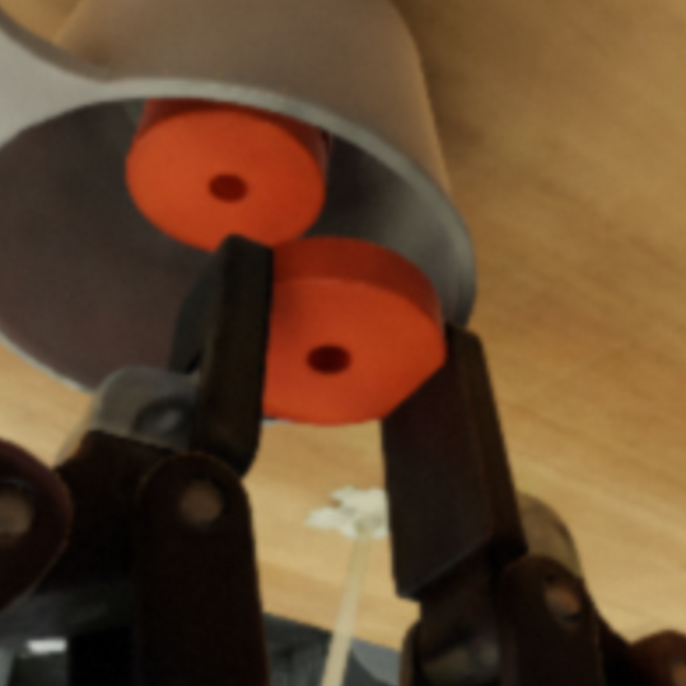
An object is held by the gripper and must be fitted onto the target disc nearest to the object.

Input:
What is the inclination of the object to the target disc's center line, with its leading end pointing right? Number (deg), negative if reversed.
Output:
-1
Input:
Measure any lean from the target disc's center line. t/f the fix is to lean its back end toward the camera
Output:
false
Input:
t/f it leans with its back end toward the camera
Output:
true
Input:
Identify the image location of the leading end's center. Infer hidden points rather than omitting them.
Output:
[327, 314]
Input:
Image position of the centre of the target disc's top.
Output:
[225, 190]
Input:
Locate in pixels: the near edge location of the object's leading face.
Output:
[342, 232]
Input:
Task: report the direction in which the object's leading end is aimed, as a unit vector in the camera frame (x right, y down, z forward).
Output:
[0.03, -0.68, 0.73]
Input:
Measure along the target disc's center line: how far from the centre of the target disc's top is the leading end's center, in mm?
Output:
25 mm
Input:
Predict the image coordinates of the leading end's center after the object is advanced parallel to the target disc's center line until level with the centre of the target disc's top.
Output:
[331, 208]
